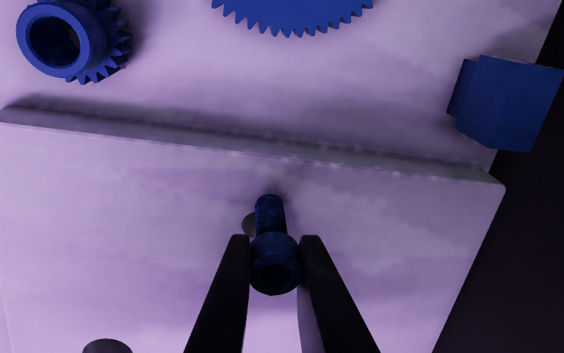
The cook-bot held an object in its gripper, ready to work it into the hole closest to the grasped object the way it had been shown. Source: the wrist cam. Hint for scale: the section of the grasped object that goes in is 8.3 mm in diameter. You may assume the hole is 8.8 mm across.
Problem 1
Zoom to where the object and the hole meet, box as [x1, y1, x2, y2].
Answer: [180, 100, 360, 280]
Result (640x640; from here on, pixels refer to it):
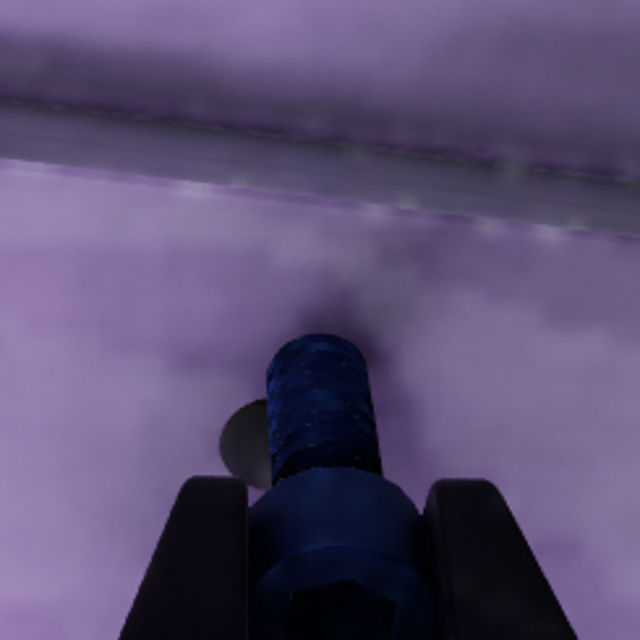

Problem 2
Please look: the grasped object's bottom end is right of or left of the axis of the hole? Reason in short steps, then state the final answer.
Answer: Leading end at (316, 372), hole at (274, 445)
Gap along the axis ≈ 1.7 mm
Pushed straight in, it lands at (315, 362)
Its miss has a component of 47.8 px right
Scale that way ≈ 11.99 px/mm
Offset = 47.8 / 11.99 = 4.0 mm
Answer: right

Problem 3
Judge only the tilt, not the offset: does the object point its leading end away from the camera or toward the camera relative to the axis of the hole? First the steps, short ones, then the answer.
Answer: If it were straight, the object would be seen about 29° from end-on
It's seen about 34° from end-on
Its rear end leans 34 - 29 = 5° away from the camera, so its leading end points toward the camera
Answer: toward

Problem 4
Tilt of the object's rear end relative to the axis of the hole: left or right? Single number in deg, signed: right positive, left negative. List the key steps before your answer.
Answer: Leading end at (316, 372)
20 mm back along its center line: (329, 534)
If it were straight, that would be at (333, 516)
The difference has a component of 5.0 px left
At about 14.71 px/mm, that's 5.0 / 14.71 = 0.3 mm
Its rear end leans asin(0.3 / 20) = 1° that way, so its leading end points right
Answer: -1

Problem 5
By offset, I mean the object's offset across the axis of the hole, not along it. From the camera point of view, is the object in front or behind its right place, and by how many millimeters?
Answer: In front, 7.6 mm

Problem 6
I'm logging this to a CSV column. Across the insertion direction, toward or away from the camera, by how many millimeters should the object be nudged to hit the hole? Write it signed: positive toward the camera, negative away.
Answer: -7.6
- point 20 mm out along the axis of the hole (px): (282, 596)
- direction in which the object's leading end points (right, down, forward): [-0.08, -0.49, 0.87]
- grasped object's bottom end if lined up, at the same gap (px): (274, 455)
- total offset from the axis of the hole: 8.6 mm
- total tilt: 4°
